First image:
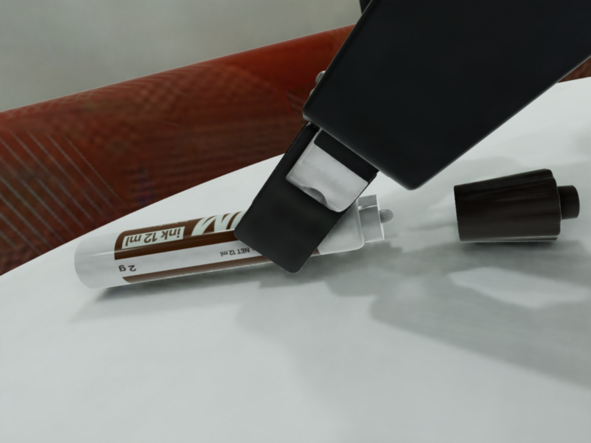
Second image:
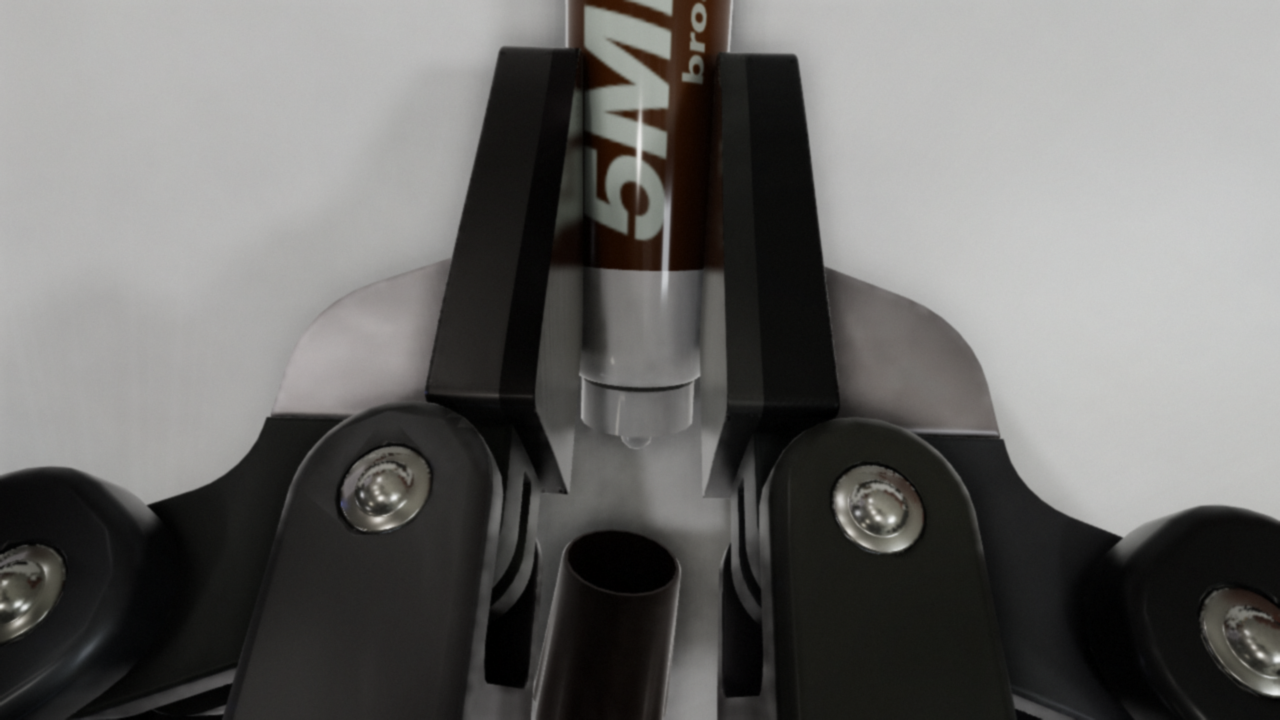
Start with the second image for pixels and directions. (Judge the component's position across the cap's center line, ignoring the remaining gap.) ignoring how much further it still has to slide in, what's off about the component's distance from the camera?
it's too close

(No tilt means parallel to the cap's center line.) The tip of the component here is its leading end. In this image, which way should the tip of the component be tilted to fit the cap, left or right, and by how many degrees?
Left, 6.6 degrees
